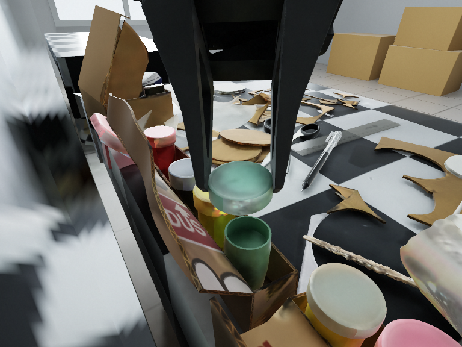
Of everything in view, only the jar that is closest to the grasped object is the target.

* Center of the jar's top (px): (247,231)
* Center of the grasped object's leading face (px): (240,193)
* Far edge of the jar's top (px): (248,215)
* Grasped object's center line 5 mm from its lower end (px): (240,185)
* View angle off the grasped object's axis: 50°
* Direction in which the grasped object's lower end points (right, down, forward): [0.05, 0.81, 0.59]
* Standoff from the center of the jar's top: 25.9 mm
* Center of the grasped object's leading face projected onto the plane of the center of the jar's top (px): (238,232)
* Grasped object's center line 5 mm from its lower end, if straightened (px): (240,184)

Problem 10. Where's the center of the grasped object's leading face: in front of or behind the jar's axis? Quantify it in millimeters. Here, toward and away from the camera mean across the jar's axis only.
0.9 mm in front

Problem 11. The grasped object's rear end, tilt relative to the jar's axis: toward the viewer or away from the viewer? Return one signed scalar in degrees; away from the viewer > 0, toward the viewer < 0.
-4

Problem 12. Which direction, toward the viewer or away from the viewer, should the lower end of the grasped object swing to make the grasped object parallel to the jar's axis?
Toward

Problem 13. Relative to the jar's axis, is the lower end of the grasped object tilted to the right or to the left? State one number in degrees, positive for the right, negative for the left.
3

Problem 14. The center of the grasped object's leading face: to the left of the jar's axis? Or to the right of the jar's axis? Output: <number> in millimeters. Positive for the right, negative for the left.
-4.8

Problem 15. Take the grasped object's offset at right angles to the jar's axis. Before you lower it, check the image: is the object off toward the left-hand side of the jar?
Yes
